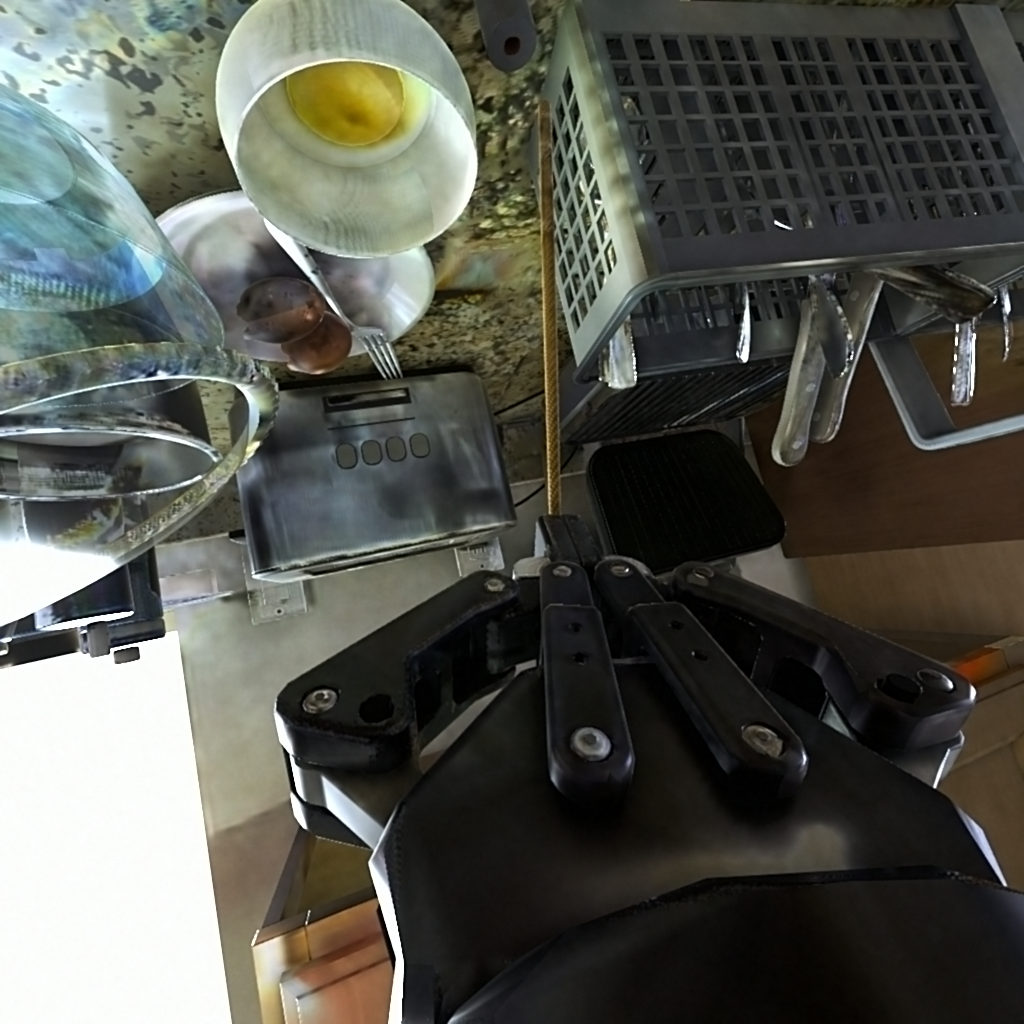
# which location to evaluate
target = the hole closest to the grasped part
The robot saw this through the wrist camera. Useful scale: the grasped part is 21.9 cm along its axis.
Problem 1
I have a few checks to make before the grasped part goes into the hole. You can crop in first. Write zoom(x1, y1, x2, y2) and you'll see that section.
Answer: zoom(420, 0, 610, 190)
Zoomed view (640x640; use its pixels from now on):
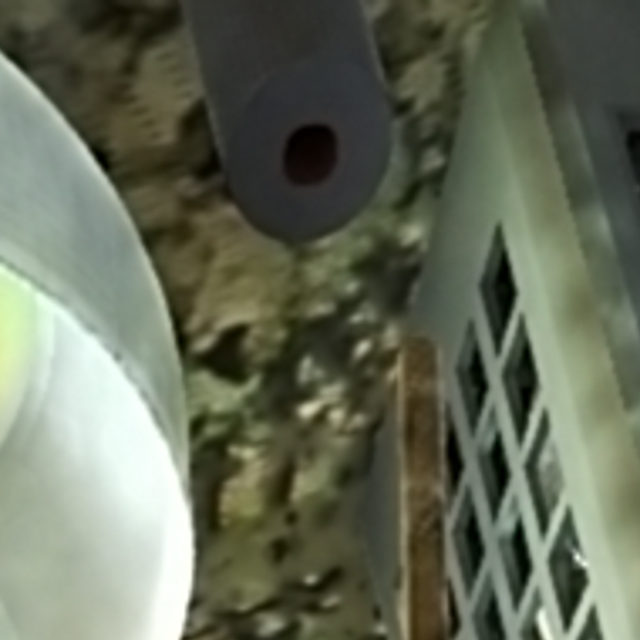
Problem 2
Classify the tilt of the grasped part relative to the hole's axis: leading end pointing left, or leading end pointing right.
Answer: Right
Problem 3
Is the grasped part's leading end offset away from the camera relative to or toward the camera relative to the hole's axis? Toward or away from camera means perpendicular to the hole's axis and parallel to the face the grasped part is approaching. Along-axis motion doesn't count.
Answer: Away
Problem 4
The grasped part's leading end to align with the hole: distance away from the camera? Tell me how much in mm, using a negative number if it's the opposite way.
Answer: -10
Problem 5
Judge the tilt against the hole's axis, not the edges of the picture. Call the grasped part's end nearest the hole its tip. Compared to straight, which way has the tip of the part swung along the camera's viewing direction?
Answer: Away from the camera
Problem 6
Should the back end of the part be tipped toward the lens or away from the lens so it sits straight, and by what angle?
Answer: Away from the lens, 5°
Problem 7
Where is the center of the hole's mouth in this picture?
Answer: (310, 154)
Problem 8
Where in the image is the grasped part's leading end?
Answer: (419, 351)
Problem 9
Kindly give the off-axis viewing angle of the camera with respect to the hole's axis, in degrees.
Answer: 41 degrees
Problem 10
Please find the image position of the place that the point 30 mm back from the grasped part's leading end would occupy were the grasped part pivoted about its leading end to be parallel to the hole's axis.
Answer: (475, 565)
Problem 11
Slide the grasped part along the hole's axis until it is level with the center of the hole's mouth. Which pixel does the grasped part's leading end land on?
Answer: (381, 209)
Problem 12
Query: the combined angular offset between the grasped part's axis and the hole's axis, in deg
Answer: 12 degrees
